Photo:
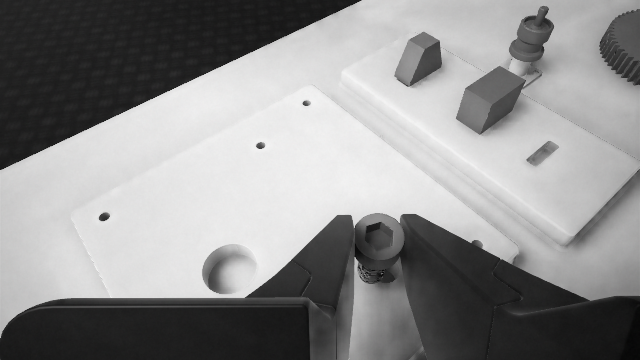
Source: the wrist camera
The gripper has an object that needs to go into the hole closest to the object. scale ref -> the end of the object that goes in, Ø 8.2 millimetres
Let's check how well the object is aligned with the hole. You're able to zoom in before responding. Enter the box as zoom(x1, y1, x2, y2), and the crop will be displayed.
zoom(310, 210, 420, 320)
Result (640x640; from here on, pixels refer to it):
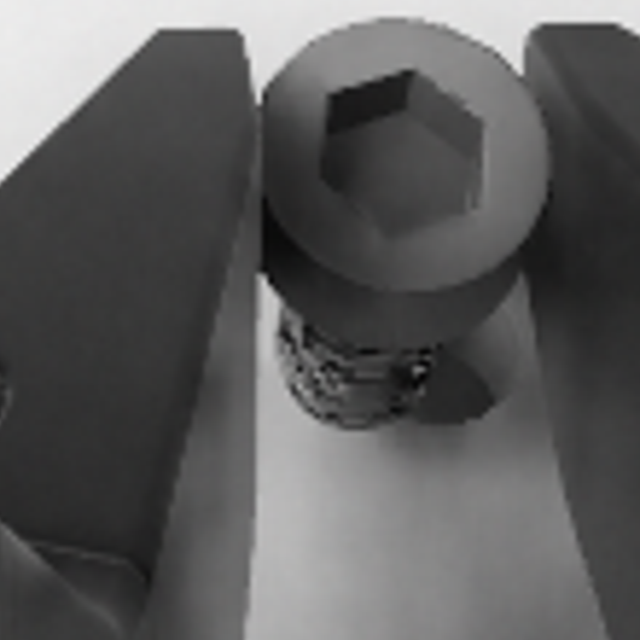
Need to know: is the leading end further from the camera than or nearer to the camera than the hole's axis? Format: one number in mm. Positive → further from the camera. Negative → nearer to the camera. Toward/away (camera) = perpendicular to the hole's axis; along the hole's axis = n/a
-2.6
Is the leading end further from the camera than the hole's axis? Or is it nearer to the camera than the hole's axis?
nearer
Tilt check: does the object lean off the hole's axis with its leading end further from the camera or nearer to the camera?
further
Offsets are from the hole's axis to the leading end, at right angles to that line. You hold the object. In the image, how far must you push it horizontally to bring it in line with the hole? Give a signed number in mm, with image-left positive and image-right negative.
-4.2 mm
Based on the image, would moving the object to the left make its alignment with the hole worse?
Yes
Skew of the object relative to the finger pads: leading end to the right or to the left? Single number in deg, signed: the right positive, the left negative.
0
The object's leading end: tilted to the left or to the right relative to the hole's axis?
left
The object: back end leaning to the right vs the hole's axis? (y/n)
yes
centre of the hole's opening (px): x=436, y=344
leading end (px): x=353, y=353
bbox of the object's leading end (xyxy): [274, 278, 432, 430]
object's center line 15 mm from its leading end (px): x=377, y=254
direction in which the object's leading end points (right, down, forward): [0.03, 0.51, 0.86]
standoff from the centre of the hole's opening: 2.0 mm
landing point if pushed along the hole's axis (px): x=350, y=368
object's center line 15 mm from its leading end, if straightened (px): x=375, y=217
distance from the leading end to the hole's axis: 4.9 mm
